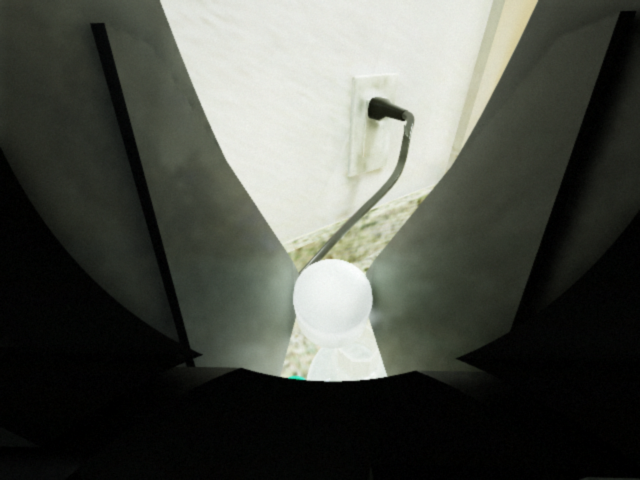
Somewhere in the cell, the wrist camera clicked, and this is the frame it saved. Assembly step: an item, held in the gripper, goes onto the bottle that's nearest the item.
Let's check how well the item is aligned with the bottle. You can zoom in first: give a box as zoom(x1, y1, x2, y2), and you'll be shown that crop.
zoom(240, 240, 440, 440)
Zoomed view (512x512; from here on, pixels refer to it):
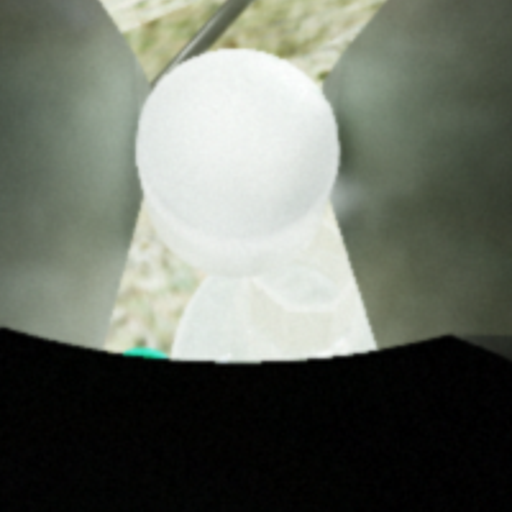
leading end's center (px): (235, 183)
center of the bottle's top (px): (303, 259)
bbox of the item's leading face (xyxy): [145, 102, 326, 278]
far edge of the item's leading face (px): (245, 102)
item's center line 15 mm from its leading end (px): (236, 144)
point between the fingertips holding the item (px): (228, 111)
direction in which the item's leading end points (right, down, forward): [0.02, 0.59, 0.81]
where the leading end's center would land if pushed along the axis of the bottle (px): (233, 307)

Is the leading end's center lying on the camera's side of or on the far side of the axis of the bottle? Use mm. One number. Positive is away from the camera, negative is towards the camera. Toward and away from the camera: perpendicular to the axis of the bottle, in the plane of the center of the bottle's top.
-12

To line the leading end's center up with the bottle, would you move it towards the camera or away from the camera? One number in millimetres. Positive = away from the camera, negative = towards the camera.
12

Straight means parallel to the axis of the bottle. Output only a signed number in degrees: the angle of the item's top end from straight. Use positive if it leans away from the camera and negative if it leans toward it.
-18

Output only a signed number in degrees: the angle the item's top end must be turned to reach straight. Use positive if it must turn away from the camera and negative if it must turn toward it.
18

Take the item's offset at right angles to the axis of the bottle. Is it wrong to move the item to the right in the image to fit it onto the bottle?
No
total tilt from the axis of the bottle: 18°
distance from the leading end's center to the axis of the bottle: 18 mm
